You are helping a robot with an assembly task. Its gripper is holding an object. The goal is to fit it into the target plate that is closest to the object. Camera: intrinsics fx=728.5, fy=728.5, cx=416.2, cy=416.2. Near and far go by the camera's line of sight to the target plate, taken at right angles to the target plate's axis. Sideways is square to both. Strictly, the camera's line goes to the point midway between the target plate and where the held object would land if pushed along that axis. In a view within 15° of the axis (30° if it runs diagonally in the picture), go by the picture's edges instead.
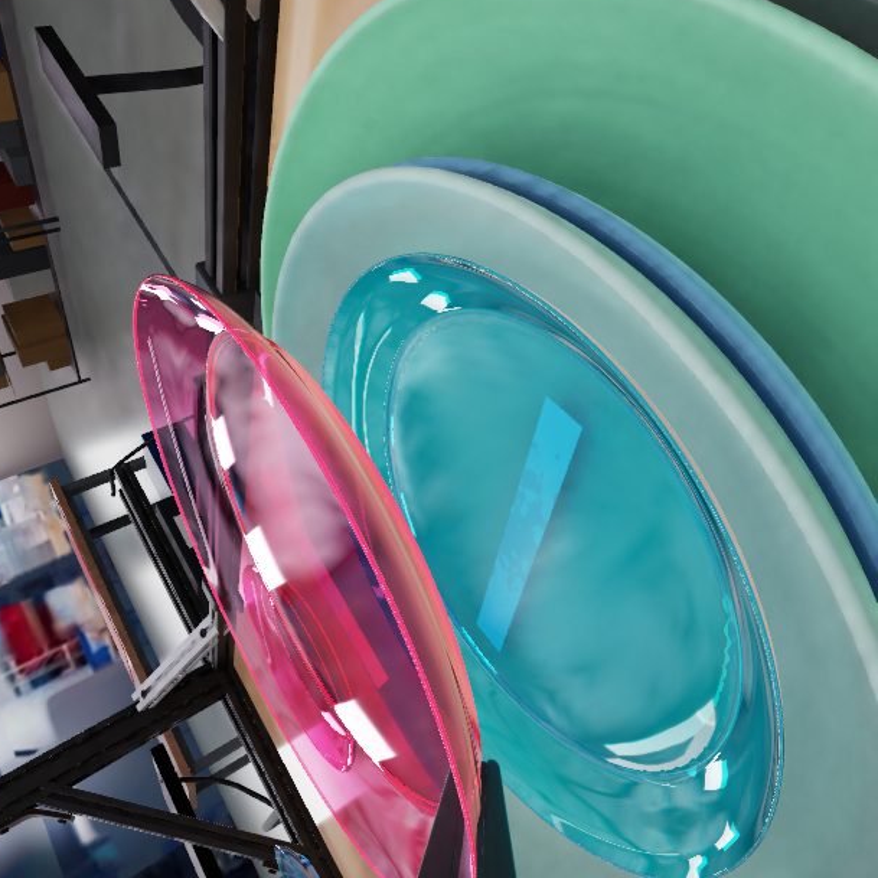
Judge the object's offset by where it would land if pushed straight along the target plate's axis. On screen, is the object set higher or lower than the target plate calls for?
higher
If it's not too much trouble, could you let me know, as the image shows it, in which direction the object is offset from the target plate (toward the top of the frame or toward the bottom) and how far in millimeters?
Toward the top of the frame, 22 mm
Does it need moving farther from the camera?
No.
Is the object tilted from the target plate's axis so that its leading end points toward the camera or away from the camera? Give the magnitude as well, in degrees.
Toward, 1°
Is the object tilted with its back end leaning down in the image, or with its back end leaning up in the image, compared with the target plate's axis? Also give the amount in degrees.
0°
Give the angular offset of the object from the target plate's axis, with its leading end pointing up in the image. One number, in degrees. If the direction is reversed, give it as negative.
0
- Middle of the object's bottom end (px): (320, 570)
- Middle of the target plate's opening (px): (465, 596)
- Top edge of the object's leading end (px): (210, 352)
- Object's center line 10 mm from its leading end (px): (284, 589)
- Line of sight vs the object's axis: 75°
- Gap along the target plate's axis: 24 mm
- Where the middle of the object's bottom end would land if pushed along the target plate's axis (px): (400, 529)
